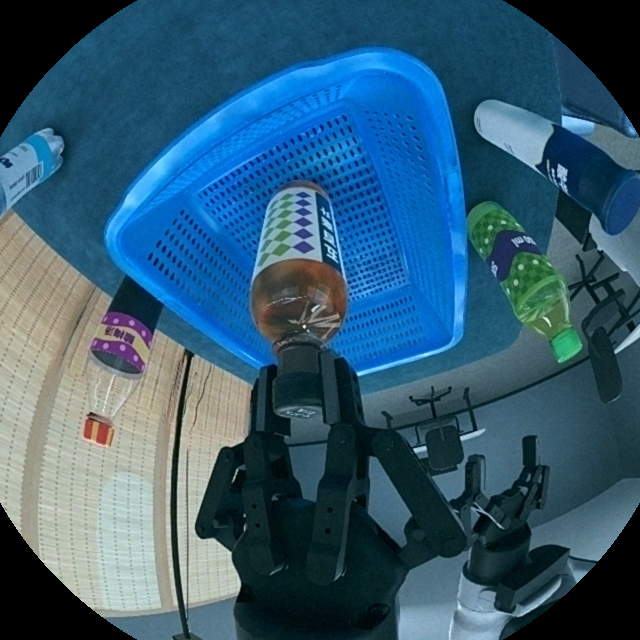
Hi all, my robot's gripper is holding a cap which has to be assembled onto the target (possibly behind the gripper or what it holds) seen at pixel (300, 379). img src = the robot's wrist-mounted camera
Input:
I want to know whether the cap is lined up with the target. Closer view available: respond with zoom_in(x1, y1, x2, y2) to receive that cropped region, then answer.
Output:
zoom_in(260, 340, 360, 440)
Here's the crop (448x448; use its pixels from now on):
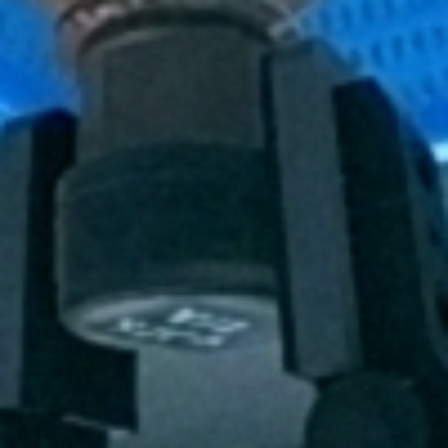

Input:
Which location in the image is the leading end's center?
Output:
[186, 191]

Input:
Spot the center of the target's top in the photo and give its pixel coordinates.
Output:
[179, 179]

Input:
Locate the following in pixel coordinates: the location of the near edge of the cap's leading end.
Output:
[186, 139]

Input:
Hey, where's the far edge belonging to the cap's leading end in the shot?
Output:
[187, 232]

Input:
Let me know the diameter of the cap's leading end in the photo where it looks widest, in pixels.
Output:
258 px

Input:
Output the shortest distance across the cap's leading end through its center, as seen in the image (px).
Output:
93 px

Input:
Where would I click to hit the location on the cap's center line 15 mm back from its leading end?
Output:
[190, 315]

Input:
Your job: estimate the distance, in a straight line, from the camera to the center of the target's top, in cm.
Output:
13.7 cm

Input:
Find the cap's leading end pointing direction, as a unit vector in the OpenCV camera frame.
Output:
[-0.06, -0.82, 0.57]

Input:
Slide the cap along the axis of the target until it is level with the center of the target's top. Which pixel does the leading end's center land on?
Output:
[186, 167]

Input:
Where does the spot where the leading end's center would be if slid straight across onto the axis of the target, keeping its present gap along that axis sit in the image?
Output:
[180, 201]

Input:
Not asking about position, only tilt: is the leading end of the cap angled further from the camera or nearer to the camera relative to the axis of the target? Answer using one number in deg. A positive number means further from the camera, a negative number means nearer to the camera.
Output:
-1
